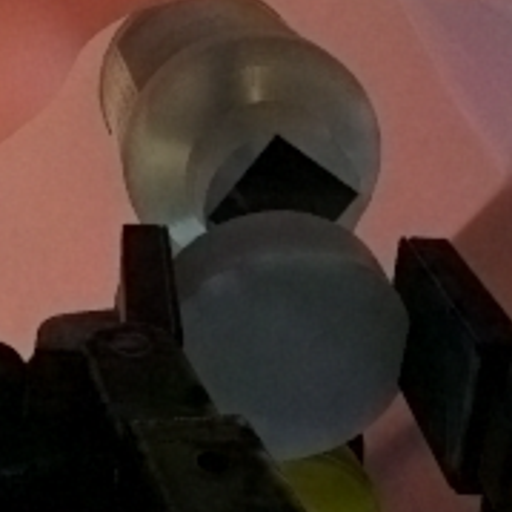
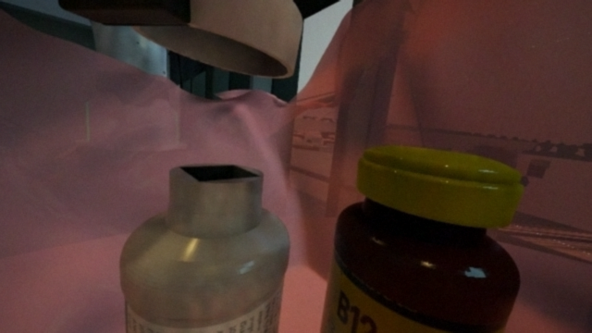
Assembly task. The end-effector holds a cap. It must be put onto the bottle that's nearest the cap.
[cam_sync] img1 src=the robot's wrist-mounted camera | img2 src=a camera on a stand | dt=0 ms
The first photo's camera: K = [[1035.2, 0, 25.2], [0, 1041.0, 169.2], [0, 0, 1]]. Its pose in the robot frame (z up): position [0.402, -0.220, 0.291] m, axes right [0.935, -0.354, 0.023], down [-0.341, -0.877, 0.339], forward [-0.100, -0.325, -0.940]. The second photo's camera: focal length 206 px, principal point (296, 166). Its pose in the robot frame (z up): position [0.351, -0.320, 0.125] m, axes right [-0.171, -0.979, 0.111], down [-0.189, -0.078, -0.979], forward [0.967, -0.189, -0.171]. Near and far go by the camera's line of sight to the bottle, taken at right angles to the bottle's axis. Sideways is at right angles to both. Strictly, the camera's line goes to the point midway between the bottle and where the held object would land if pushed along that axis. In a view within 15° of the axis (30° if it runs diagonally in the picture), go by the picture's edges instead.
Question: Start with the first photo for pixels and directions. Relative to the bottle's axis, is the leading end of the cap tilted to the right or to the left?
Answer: right
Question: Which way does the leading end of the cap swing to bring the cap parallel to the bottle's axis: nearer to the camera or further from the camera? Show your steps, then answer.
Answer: Leading end at (267, 317)
10 mm back along its center line: (281, 353)
If it were straight, that would be at (283, 347)
The difference has a component of 4.2 px further from the camera
At about 5.67 px/mm, that's 4.2 / 5.67 = 0.7 mm
Its back end leans asin(0.7 / 10) = 4° that way, so its leading end points nearer to the camera
Answer: further
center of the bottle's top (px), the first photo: (283, 206)
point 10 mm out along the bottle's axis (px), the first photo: (297, 226)
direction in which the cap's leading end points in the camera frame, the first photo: [0.00, -0.43, 0.90]
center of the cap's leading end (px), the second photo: (222, 56)
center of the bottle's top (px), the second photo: (220, 171)
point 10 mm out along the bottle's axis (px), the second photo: (221, 143)
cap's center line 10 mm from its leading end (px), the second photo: (227, 15)
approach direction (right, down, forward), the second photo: [-0.11, 0.98, 0.17]
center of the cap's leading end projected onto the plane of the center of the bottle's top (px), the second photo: (216, 180)
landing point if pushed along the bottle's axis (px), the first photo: (224, 233)
